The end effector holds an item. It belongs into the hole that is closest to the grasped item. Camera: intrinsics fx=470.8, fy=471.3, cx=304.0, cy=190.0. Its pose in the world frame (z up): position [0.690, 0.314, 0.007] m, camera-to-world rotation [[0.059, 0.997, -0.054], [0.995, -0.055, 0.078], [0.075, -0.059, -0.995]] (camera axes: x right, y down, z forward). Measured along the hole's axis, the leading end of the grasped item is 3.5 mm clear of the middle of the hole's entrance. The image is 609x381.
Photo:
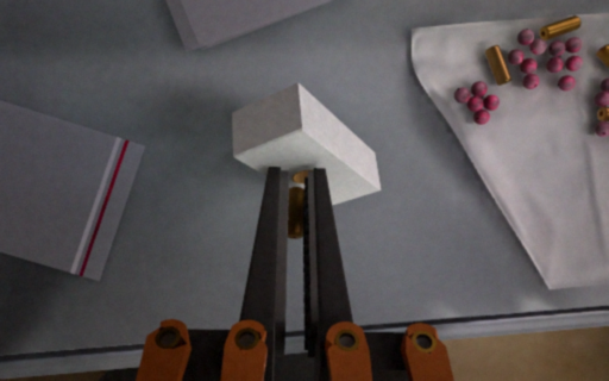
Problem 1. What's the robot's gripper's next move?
Tilt the item's rear end 8° to the right and 4° toward the viewer, pivoting on its leading end. Move the item 5 mm to the right and 3 mm toward the viewer. Then guide it straight in.

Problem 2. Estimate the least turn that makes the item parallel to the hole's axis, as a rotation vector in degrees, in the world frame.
[-3, -5, 7]

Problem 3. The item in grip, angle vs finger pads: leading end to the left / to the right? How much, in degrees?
3° right

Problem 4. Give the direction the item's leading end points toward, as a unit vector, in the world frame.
[-0.95, 0.13, -0.28]

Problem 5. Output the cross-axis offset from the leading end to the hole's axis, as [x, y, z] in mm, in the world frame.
[-1.2, 4.4, 3.0]

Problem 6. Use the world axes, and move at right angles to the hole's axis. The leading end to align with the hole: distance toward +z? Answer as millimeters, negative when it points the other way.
3

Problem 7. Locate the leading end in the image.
(296, 189)

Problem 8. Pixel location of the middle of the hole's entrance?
(307, 177)

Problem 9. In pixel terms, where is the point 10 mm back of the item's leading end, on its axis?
(295, 213)

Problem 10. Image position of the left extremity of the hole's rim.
(293, 178)

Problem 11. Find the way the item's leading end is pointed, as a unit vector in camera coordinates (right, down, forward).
[0.06, -0.94, 0.34]

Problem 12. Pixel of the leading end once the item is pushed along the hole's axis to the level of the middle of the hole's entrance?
(296, 181)

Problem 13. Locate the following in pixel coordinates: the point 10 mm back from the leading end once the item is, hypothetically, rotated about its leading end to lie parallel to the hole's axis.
(298, 212)

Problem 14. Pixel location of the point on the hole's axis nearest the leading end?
(308, 185)

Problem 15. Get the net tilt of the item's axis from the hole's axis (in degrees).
9
